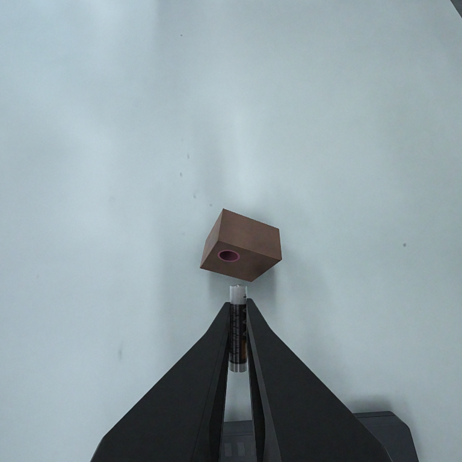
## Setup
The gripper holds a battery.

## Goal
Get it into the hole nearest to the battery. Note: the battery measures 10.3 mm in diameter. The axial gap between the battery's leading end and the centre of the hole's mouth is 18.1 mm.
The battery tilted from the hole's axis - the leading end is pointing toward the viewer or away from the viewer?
toward
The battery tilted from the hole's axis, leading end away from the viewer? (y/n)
no
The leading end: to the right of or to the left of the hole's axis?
right
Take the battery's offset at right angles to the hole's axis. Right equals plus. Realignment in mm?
-7.9 mm
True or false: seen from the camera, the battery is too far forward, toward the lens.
False
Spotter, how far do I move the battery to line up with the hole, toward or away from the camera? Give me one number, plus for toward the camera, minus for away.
+2.1 mm
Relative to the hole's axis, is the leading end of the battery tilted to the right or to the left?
left
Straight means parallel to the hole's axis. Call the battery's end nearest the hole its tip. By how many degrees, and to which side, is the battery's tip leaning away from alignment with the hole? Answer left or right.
5 degrees, left
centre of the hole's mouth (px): (228, 256)
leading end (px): (238, 284)
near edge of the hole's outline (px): (228, 251)
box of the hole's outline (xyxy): [219, 250, 237, 260]
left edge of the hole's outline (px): (219, 255)
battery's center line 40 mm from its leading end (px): (238, 360)
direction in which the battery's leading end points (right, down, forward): [0.01, -0.96, 0.27]
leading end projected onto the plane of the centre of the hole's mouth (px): (240, 258)
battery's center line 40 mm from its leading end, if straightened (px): (232, 366)
